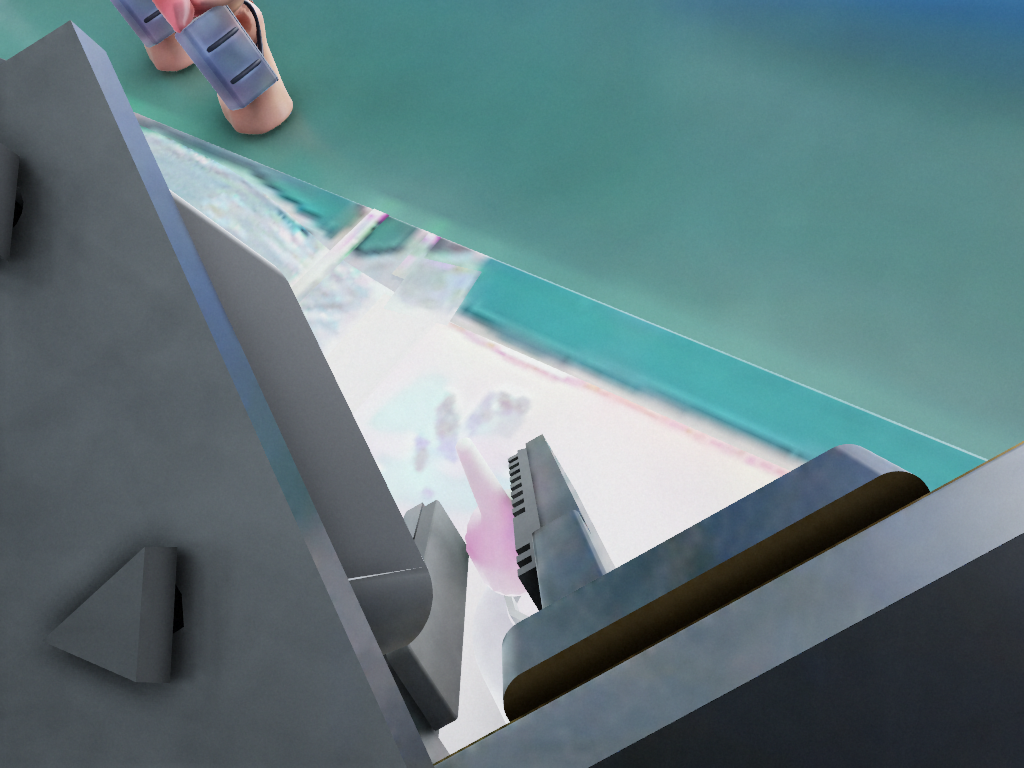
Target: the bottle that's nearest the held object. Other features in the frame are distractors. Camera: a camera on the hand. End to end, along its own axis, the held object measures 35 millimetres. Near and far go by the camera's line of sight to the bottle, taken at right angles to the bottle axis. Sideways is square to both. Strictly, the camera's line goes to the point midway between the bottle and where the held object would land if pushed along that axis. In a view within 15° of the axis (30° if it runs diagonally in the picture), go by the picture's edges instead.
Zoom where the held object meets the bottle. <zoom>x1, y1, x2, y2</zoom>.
<zoom>320, 360, 650, 690</zoom>
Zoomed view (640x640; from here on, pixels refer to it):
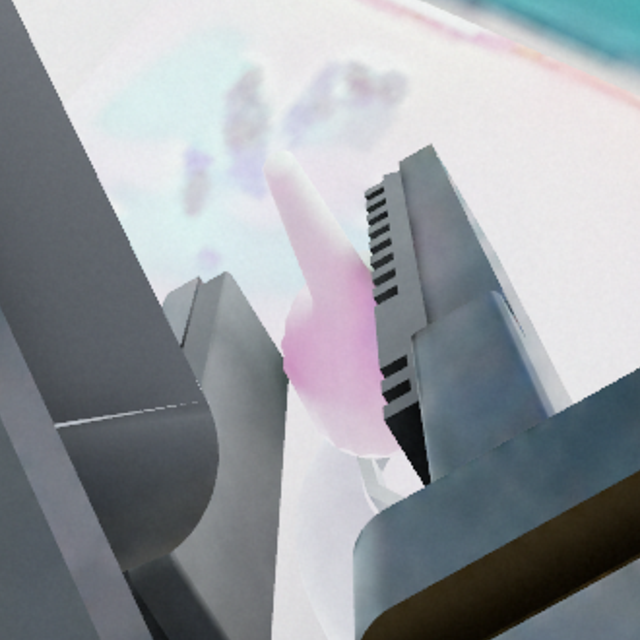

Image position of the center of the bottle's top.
[415, 452]

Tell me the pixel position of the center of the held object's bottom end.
[389, 382]

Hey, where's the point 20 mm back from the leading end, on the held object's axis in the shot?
[326, 266]

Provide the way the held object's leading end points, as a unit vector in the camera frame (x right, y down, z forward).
[0.28, 0.65, 0.70]

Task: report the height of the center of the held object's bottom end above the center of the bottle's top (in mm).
13.2

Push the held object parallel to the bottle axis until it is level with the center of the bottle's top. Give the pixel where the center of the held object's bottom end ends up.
[416, 435]

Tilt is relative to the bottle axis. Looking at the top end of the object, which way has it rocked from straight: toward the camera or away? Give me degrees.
Away from the camera, 7°

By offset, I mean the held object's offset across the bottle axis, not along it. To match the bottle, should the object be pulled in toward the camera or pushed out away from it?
Pulled in

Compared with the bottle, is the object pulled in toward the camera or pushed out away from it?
Pushed out
